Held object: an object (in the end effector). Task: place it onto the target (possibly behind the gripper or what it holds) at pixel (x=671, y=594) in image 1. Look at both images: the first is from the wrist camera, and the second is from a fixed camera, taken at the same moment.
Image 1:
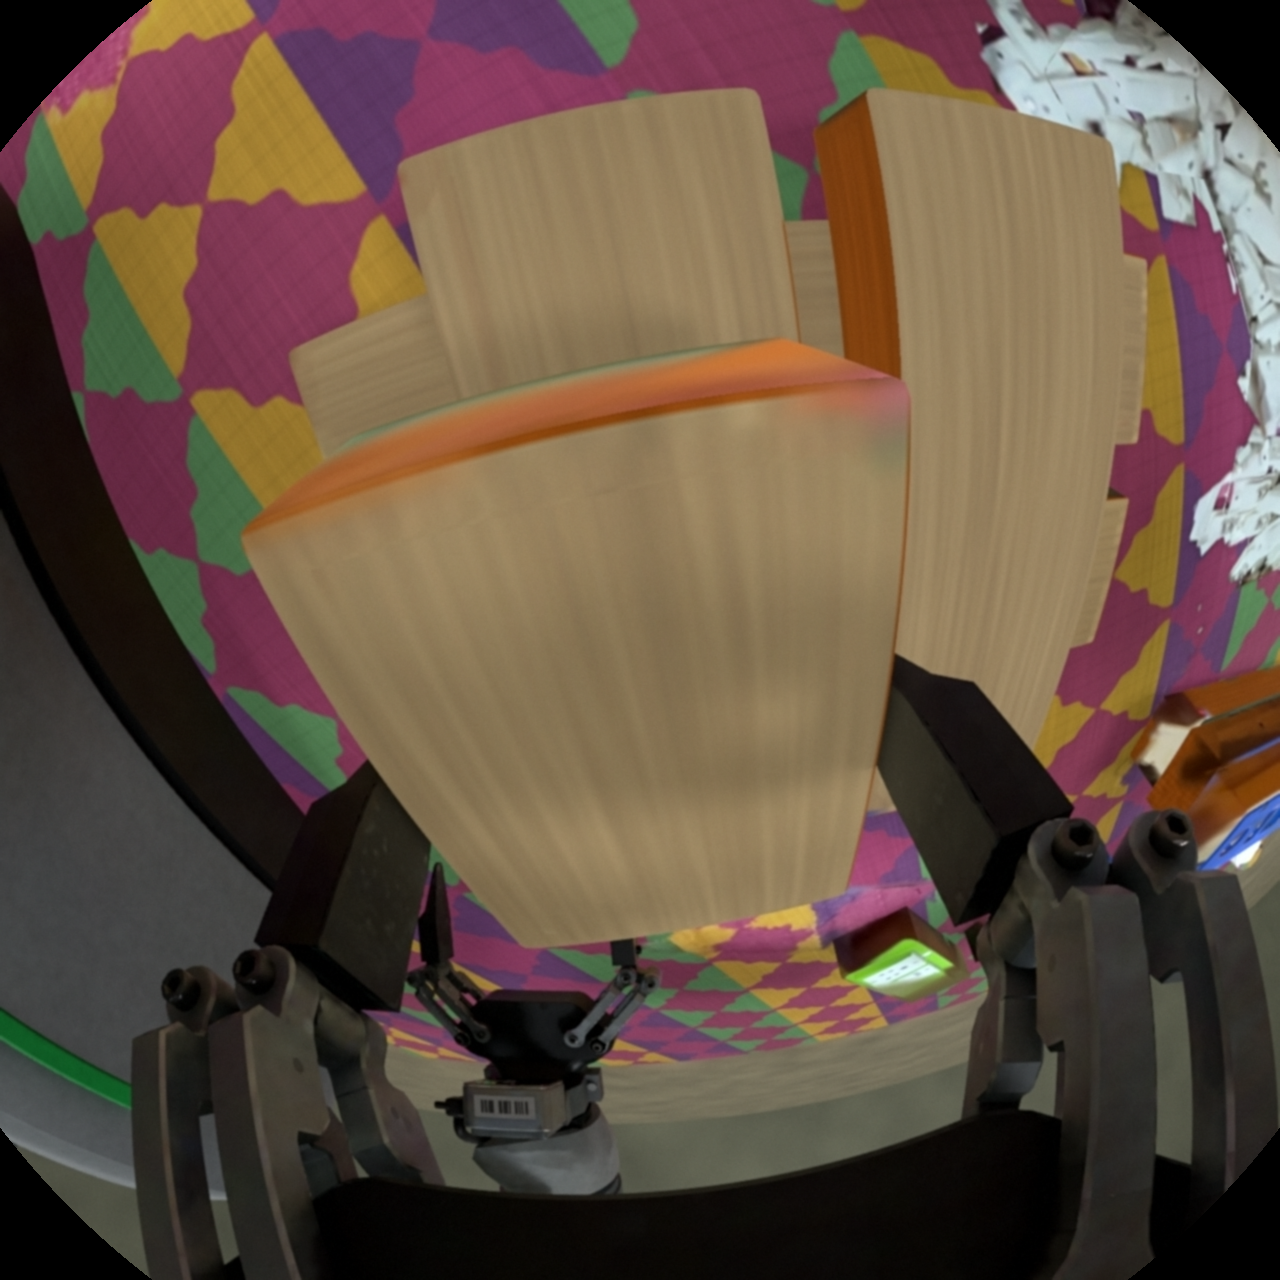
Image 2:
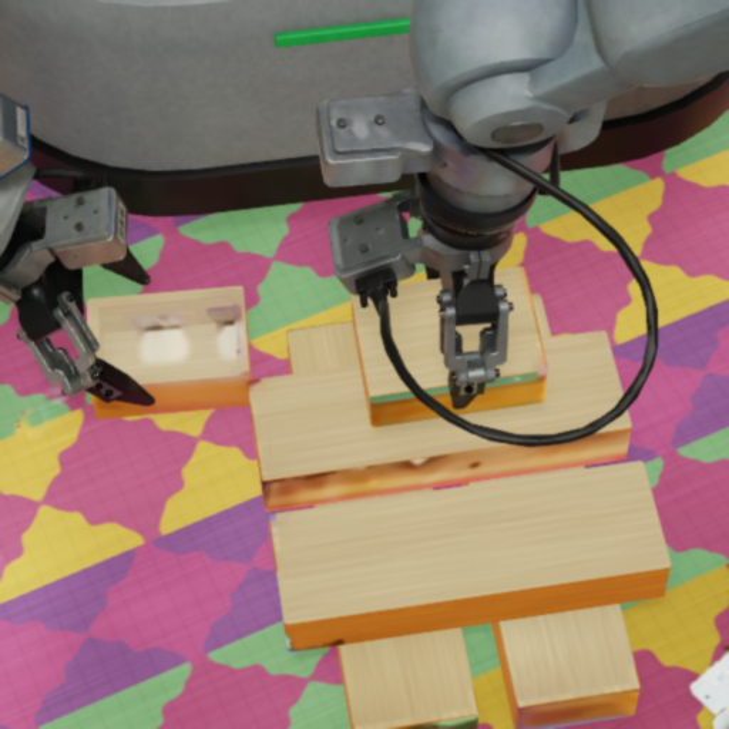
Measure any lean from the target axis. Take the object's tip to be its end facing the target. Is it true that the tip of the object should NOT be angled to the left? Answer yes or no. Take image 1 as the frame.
yes
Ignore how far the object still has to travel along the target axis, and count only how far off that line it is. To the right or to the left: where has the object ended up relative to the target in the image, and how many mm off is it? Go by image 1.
To the left, 11.3 mm
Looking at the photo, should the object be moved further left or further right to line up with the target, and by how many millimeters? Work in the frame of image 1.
Further right, 11.3 mm
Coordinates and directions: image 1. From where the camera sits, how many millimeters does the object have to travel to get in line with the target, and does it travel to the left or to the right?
11.3 mm, to the right
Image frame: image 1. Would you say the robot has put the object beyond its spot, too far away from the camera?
No
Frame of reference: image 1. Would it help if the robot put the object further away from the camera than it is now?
Yes
